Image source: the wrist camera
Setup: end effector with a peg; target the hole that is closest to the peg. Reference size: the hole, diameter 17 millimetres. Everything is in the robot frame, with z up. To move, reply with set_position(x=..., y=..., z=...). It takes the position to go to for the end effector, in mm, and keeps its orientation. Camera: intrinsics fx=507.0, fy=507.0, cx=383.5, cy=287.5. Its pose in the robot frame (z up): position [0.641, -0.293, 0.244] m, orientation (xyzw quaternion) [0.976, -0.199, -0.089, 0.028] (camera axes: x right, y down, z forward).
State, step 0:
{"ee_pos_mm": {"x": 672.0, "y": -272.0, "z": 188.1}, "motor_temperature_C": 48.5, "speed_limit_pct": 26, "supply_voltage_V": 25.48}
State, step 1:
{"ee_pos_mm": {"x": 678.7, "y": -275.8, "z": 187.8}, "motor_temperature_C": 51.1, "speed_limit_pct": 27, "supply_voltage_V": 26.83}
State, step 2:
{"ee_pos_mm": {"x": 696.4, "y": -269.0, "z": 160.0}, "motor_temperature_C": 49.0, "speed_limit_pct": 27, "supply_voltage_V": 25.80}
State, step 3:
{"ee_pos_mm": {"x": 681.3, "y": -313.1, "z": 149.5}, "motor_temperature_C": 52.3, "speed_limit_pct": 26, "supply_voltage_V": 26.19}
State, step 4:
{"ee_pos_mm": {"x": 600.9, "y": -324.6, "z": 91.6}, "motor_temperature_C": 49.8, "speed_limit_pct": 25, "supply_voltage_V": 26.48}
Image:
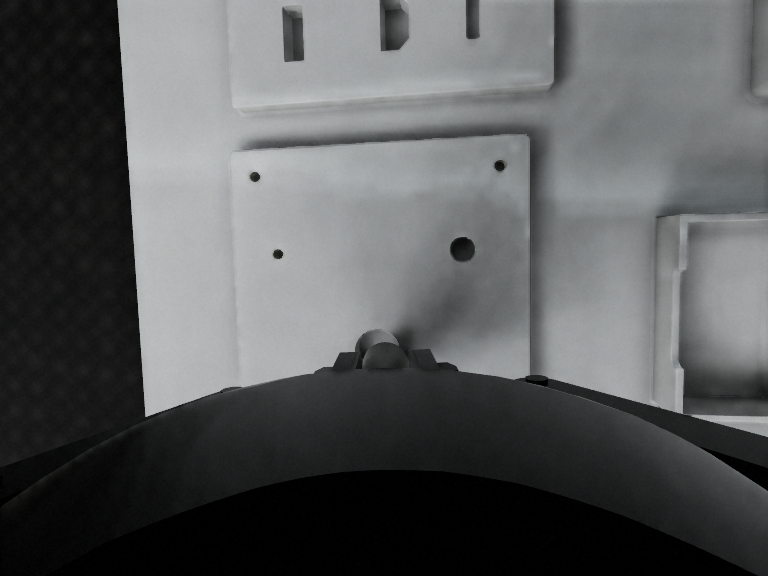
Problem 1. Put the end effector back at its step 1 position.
set_position(x=678.7, y=-275.8, z=187.8)
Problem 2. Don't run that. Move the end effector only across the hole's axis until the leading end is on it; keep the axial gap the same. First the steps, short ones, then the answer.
Now at {"x": 600.9, "y": -324.6, "z": 91.6}
Move by {"x": -2.5, "y": 3.9, "z": 0.0}
x: 600.9 - 2.5 = 598.4
y: -324.6 + 3.9 = -320.7
z: 91.6 + 0.0 = 91.6
=> set_position(x=598.4, y=-320.7, z=91.6)
